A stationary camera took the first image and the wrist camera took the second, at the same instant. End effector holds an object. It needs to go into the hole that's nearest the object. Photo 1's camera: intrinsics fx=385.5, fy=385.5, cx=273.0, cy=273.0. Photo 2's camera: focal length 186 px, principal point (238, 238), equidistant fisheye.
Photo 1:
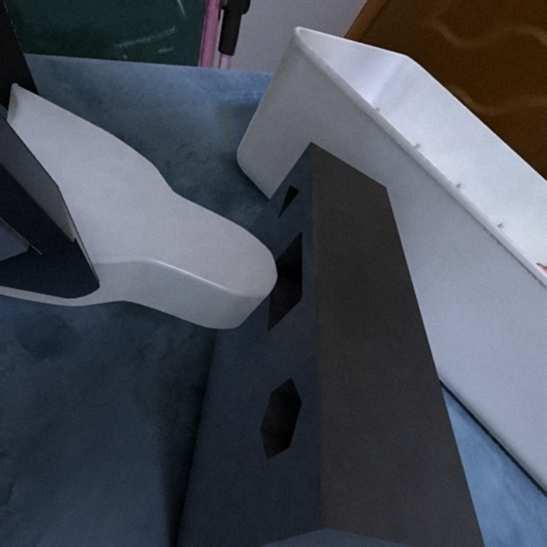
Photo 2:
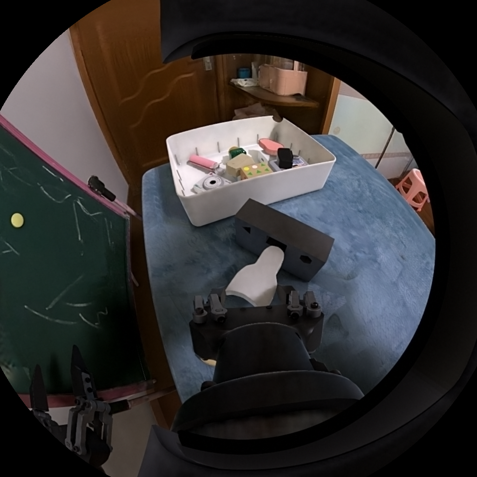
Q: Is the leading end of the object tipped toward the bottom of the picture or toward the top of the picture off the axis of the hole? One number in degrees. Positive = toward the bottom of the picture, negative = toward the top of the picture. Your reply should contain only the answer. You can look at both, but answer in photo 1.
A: 1

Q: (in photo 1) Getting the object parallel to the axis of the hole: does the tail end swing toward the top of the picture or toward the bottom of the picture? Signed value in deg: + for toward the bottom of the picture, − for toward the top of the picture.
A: 1

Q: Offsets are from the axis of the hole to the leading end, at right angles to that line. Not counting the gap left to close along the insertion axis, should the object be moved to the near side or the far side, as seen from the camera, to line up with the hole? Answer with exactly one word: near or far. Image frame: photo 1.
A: far

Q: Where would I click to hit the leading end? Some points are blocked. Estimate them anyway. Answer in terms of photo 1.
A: (263, 292)

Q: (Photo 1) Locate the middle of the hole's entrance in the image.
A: (285, 279)

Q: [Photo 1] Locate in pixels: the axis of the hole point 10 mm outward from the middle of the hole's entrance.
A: (258, 267)

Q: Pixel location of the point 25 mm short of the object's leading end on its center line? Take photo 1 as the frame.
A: (191, 259)

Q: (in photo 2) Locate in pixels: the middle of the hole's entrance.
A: (275, 244)

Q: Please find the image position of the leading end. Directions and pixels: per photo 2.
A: (277, 250)

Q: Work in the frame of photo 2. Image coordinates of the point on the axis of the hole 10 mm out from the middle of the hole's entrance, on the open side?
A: (272, 249)

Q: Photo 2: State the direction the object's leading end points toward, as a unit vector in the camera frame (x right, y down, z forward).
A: [0.55, -0.70, 0.45]

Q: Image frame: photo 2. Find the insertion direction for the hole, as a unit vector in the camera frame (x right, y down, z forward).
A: [0.55, -0.72, 0.43]

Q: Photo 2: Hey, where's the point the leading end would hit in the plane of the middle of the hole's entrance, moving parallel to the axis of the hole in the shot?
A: (279, 247)

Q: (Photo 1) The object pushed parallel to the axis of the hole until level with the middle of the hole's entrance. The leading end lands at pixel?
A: (279, 298)

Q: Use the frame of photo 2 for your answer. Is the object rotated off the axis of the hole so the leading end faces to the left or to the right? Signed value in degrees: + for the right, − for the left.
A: 1

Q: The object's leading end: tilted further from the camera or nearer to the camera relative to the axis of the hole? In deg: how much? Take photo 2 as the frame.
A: 1° further

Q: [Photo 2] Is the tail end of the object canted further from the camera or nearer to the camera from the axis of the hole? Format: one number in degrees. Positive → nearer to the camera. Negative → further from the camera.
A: 1
